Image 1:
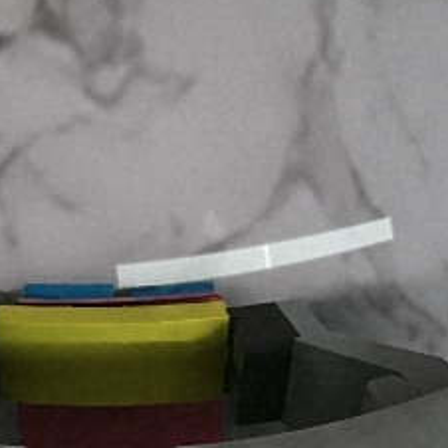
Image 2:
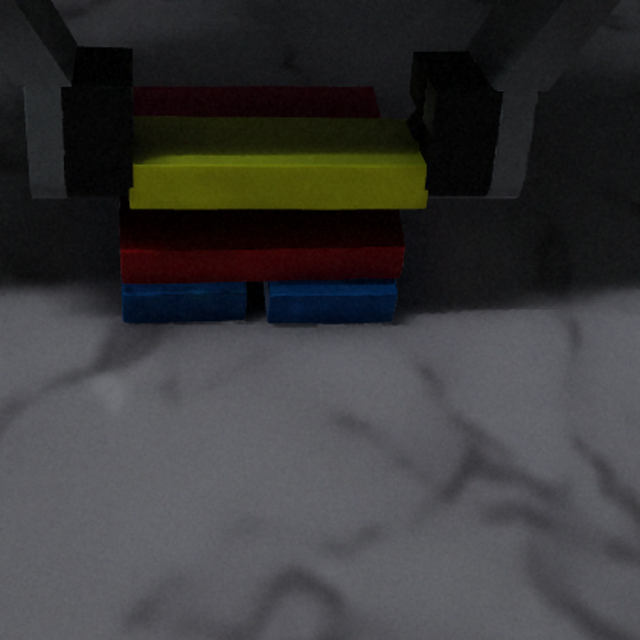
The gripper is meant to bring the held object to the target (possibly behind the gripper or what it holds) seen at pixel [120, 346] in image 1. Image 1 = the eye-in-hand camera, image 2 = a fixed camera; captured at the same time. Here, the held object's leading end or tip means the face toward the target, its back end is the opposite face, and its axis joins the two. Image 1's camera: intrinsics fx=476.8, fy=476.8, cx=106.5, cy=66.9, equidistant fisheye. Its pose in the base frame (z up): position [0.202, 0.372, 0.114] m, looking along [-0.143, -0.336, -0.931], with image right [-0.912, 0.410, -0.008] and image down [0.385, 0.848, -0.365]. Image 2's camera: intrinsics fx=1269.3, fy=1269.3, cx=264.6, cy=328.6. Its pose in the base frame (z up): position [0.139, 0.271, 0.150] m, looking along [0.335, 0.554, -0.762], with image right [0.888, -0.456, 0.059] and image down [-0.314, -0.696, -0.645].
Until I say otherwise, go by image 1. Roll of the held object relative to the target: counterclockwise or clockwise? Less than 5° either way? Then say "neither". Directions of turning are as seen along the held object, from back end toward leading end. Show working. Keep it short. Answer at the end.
Across its leading end, its midline runs from (1,345) to (221,342)
Matched to the target, that would run from (2,346) to (221,340)
So it's rolled about 1° clockwise
So: neither
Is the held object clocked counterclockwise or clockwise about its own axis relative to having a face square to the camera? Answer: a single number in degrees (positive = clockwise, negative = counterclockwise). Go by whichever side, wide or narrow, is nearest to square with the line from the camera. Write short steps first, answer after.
Across its leading end, its midline runs from (1,345) to (221,342)
Square to the camera, that would run from (1,343) to (221,343)
So it's rolled about 1° counterclockwise
So: -1
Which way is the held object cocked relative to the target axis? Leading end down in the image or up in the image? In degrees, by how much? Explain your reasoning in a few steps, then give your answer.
Leading end at (111,348)
10 mm back along its center line: (111,376)
If it were straight, that would be at (111,360)
The difference has a component of 17.5 px down in the image
At about 5.21 px/mm, that's 17.5 / 5.21 = 3.4 mm
Its back end leans asin(3.4 / 10) = 20° that way, so its leading end points up in the image
So: Up, 20°
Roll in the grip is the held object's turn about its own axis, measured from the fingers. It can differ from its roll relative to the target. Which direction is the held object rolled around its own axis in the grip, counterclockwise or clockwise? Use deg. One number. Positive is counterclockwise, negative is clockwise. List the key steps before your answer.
Across its leading end, its midline runs from (1,345) to (221,342)
Square in the fingers, that would run from (1,345) to (221,342)
So it's rolled about 0°
So: 0
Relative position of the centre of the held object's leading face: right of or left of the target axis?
Left
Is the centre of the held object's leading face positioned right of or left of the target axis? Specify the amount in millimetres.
Left, 1.7 mm
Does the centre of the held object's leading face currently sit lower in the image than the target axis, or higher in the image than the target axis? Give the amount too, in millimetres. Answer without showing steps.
Higher, 0.6 mm
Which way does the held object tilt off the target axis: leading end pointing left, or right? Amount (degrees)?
0°
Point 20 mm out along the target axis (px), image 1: (122,370)
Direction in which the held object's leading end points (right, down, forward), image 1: [0.01, 0.03, 1.00]
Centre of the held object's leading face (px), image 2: (273,182)
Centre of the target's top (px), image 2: (260,204)
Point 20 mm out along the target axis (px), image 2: (268,102)
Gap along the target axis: 5.0 mm
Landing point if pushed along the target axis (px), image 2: (271,206)
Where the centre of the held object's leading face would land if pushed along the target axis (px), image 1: (111,343)
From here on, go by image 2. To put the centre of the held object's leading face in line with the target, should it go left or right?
Left
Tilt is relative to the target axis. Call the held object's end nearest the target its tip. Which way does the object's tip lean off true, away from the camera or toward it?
Toward
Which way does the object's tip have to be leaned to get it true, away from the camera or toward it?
Away
